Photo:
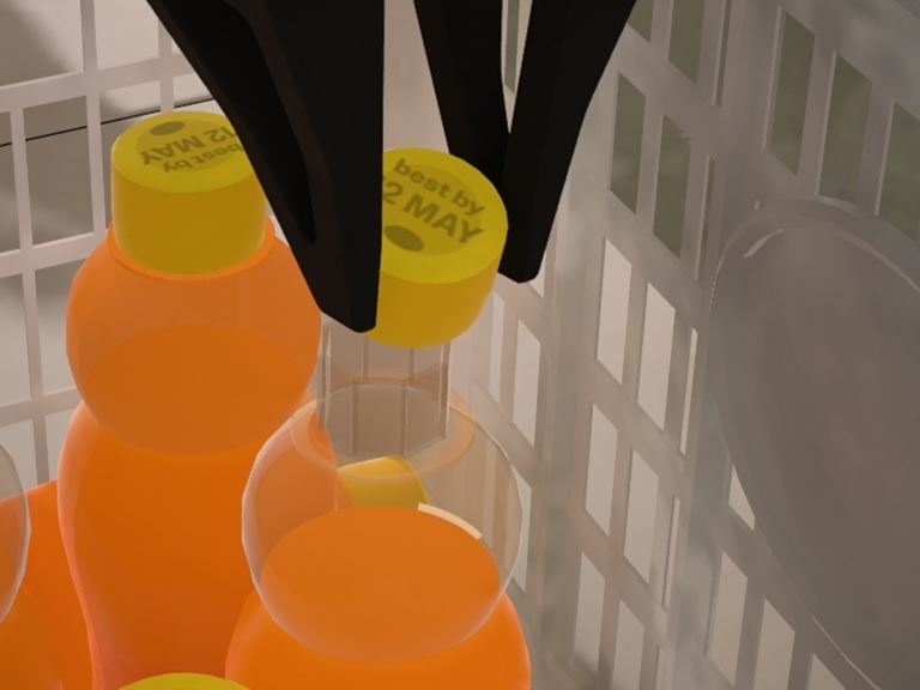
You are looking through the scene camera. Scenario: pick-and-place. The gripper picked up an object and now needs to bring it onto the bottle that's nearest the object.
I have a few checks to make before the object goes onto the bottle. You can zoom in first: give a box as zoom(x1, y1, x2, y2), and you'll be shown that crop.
zoom(230, 140, 540, 450)
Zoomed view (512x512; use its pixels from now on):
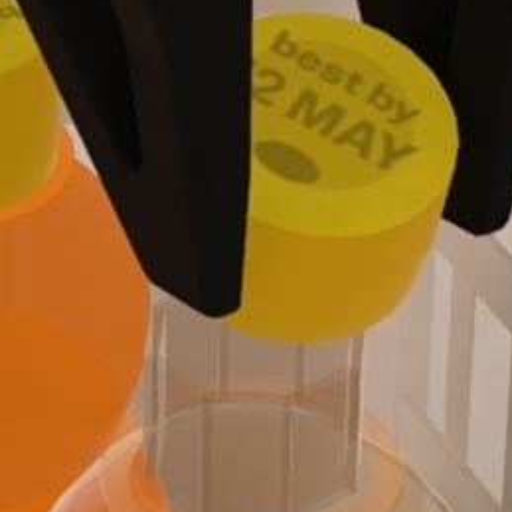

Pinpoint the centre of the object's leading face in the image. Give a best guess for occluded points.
x=287, y=230

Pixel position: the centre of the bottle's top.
x=255, y=337

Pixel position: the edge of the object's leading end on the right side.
x=423, y=246

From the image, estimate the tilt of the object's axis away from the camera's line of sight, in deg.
37.9

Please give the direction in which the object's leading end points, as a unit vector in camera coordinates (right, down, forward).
[-0.19, 0.57, 0.80]

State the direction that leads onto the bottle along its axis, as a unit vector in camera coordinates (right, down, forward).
[-0.03, 0.82, 0.58]

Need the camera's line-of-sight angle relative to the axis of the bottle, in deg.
54.7

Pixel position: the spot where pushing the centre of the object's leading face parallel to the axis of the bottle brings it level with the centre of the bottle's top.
x=285, y=296

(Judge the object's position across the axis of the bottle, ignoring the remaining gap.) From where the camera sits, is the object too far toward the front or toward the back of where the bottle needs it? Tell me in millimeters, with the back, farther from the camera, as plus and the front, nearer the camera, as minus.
+7.2 mm

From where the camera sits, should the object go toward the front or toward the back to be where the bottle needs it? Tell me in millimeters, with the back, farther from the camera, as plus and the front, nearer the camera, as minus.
-7.2 mm

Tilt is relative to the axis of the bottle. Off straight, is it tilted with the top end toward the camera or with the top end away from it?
Top toward

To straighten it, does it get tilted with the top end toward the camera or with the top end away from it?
Top away

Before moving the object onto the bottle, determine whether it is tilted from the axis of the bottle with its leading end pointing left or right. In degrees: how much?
9.0° left

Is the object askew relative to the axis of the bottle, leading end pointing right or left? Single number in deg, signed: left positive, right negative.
9.0
